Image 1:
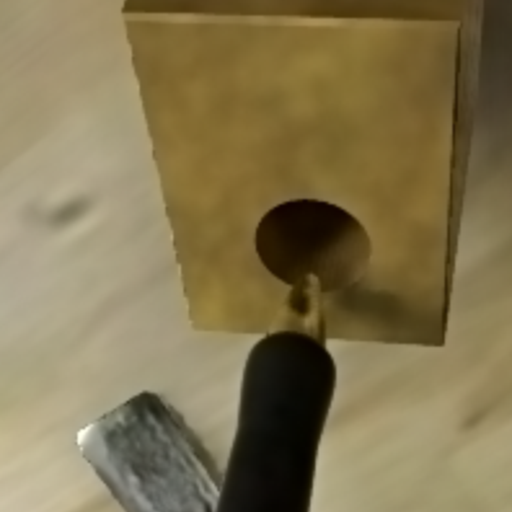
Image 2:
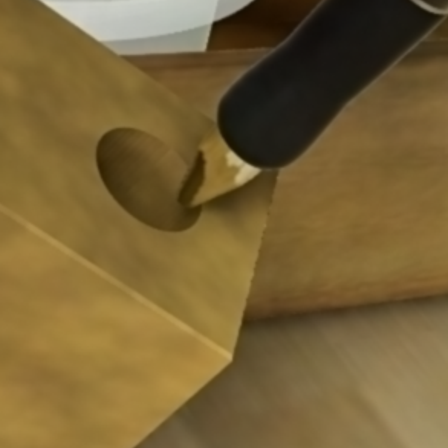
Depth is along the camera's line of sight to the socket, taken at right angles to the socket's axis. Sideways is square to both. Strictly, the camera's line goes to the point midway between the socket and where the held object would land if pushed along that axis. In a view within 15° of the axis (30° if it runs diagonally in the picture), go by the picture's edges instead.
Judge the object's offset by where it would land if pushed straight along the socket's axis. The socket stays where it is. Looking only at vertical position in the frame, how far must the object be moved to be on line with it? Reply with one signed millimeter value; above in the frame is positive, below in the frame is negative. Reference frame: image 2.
+5 mm

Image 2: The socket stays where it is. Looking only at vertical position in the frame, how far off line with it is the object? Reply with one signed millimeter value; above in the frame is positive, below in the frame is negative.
-5 mm

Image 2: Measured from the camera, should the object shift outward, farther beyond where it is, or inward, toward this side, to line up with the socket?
Inward
